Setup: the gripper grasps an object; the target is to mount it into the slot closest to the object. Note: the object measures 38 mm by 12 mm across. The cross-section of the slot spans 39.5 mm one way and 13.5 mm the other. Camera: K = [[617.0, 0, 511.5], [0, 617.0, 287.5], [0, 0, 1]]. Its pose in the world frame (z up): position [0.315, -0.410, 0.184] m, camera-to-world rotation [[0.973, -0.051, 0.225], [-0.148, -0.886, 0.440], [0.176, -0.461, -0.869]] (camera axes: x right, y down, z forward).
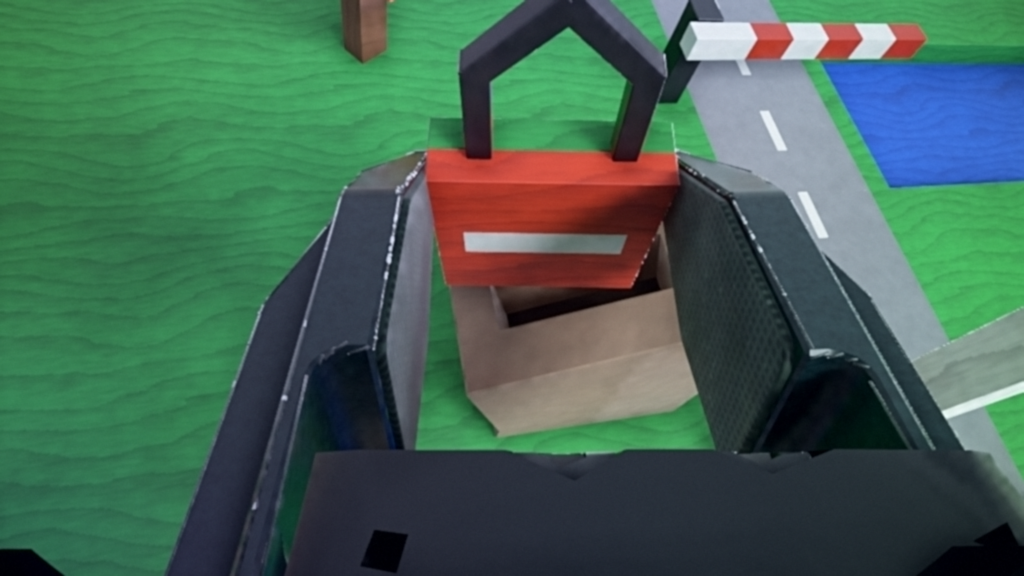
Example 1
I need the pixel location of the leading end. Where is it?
x=538, y=260

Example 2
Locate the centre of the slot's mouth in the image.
x=580, y=281

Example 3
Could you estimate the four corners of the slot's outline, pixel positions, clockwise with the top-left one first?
x=488, y=276, x=660, y=233, x=678, y=286, x=498, y=330

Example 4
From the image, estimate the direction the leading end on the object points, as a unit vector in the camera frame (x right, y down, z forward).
[-0.02, 0.40, 0.92]

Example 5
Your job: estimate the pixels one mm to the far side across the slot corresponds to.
4.1

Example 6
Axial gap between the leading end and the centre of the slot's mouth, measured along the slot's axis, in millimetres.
9.5 mm

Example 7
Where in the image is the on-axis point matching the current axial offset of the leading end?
x=576, y=261

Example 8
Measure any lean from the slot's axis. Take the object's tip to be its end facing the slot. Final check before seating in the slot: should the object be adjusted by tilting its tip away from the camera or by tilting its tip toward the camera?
It should be adjusted by tilting its tip 3° toward the camera.

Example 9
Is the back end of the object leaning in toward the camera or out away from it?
toward

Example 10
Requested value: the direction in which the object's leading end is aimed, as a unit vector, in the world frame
[0.17, 0.05, -0.98]

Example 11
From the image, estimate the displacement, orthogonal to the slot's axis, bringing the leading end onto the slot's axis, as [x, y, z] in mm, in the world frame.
[7.3, -2.2, 2.7]

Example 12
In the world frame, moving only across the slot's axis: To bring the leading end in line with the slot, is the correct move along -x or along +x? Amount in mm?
+x, 7.3 mm

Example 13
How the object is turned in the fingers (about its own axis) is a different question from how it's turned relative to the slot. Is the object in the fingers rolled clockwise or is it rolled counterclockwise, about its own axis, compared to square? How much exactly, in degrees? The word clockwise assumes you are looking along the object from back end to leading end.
clockwise, 2 deg

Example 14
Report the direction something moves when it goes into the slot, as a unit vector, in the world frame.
[0.35, 0.00, -0.94]

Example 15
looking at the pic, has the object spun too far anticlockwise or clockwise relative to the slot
clockwise

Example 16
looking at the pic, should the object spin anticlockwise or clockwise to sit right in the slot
anticlockwise

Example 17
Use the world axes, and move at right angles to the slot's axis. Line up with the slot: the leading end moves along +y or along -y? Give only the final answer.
-y

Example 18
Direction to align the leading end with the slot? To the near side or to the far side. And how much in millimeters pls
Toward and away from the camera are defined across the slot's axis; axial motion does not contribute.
near side, 2.4 mm

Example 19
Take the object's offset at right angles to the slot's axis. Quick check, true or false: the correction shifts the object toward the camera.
True

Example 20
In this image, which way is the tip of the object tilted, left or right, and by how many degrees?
Left, 10 degrees
